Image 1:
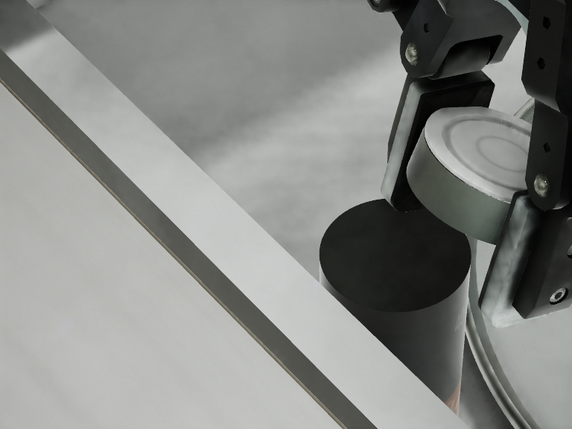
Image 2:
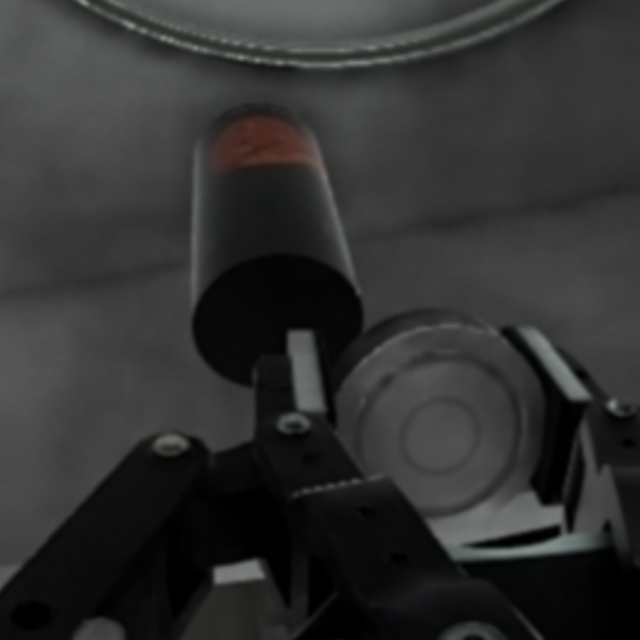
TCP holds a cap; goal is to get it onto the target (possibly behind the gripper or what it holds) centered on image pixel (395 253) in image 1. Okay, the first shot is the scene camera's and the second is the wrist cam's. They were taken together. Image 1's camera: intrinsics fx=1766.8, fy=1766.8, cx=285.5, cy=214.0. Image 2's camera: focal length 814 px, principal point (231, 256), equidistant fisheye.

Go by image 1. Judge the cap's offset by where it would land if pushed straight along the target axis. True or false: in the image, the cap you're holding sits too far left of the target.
False
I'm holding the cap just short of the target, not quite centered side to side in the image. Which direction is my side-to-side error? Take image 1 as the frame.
Rightward.
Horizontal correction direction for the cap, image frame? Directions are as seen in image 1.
left
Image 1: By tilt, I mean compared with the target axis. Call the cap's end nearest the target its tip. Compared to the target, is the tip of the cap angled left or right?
Left.
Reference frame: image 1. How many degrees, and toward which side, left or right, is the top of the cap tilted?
18 degrees, right
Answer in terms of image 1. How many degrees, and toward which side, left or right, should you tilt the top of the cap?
18 degrees, left
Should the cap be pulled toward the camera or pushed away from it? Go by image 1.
pushed
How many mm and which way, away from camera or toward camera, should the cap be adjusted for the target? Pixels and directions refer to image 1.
15.1 mm away from the camera.
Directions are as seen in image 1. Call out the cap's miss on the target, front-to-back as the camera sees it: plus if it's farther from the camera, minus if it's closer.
-15.1 mm
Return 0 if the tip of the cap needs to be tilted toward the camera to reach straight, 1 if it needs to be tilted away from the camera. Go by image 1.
1
